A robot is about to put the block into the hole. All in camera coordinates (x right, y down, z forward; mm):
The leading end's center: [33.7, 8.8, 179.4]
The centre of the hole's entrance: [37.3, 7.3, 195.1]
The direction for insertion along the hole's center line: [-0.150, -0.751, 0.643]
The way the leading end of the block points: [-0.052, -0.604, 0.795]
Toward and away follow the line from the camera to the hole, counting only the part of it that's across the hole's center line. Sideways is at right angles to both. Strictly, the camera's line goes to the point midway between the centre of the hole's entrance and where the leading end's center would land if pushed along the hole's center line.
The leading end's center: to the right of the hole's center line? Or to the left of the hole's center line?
left
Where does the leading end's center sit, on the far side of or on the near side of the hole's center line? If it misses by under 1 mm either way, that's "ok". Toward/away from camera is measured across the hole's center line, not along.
near side
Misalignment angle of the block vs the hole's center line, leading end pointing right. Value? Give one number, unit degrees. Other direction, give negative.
1
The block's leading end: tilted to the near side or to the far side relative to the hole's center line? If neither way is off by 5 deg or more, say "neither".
far side
